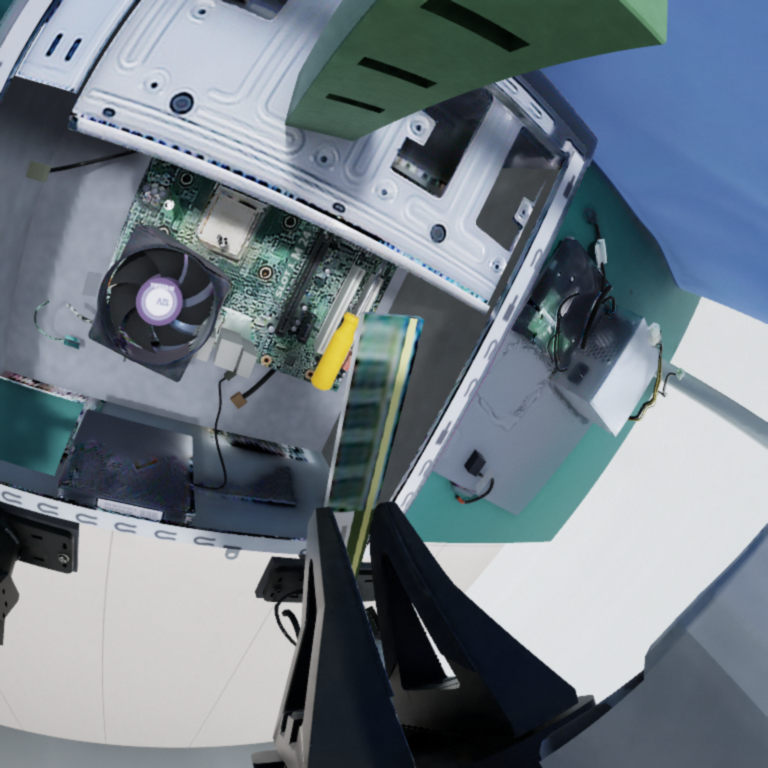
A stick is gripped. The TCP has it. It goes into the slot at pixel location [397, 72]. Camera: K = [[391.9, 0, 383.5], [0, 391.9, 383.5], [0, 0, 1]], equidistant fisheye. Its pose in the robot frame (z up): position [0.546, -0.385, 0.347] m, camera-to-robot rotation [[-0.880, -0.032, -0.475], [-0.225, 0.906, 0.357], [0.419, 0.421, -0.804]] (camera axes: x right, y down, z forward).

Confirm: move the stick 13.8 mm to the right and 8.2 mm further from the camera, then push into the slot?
No. That move goes the wrong way. Twist the stick 4° anticlockwise, as seen from its rear end. Move the stick 13.8 mm to the left and 8.2 mm further from the camera. Then slide it straight in.

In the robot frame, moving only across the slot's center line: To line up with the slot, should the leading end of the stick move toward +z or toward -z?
-z

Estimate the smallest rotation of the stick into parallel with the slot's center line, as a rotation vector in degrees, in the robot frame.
[-1, 0, -1]

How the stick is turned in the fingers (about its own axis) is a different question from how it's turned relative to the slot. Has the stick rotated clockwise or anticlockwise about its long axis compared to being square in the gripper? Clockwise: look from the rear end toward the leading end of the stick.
Clockwise

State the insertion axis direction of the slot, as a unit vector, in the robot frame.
[0.00, -1.00, 0.00]
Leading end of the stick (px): [393, 314]
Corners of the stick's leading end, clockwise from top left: [360, 310], [419, 316], [424, 319], [365, 313]
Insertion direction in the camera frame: [0.23, -0.91, -0.36]
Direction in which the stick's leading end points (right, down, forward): [0.20, -0.91, -0.36]
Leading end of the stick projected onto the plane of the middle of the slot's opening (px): [453, 73]
